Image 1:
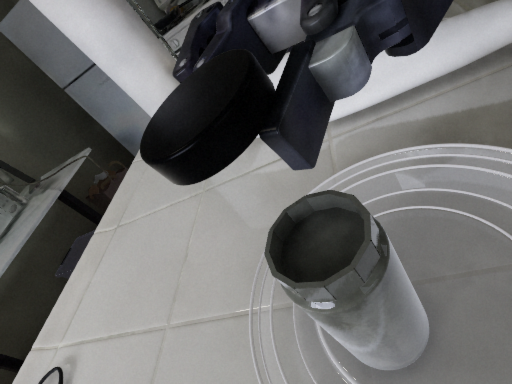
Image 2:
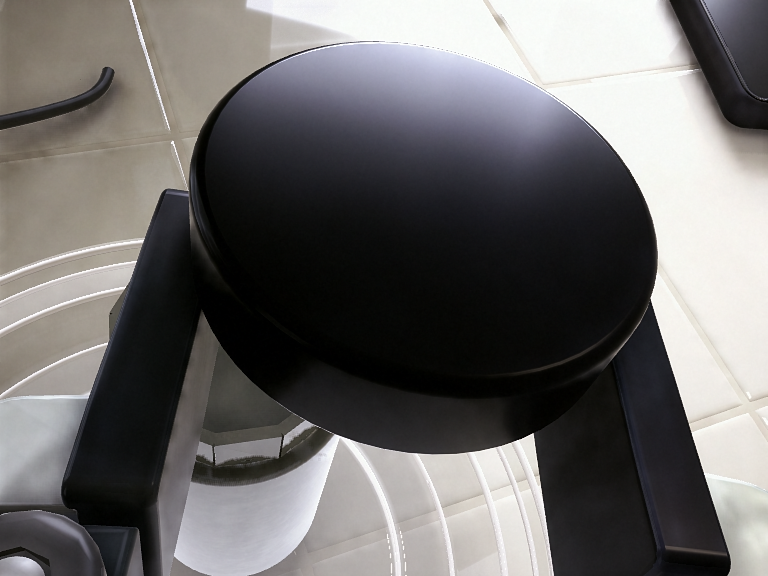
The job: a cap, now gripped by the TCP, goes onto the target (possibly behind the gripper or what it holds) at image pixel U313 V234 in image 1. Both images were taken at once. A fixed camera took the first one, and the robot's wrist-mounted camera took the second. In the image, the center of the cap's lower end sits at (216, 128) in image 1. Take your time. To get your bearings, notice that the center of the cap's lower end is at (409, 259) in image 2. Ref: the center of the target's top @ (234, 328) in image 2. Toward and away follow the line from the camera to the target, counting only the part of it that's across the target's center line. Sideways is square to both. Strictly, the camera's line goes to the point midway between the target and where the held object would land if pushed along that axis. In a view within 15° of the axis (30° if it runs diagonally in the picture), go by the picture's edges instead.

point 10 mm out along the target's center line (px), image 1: (301, 218)
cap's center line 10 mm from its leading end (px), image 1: (195, 106)
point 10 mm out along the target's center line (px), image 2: (234, 296)
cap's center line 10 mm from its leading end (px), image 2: (431, 193)
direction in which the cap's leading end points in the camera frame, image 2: [-0.19, 0.60, 0.77]
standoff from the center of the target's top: 42 mm
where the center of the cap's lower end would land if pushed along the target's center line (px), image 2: (353, 412)
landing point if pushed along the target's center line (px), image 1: (279, 204)
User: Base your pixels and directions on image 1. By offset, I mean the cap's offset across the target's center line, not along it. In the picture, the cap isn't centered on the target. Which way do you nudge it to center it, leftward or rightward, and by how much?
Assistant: Rightward, 3 mm
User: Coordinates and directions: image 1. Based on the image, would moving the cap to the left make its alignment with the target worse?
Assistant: Yes
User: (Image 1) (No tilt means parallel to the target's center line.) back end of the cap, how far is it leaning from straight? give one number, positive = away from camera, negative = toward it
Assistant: -3°
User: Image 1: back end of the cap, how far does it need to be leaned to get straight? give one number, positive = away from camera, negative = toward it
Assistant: +3°
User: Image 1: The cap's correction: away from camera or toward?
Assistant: Toward the camera.
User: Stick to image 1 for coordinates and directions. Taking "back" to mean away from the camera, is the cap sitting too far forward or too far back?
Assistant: too far back
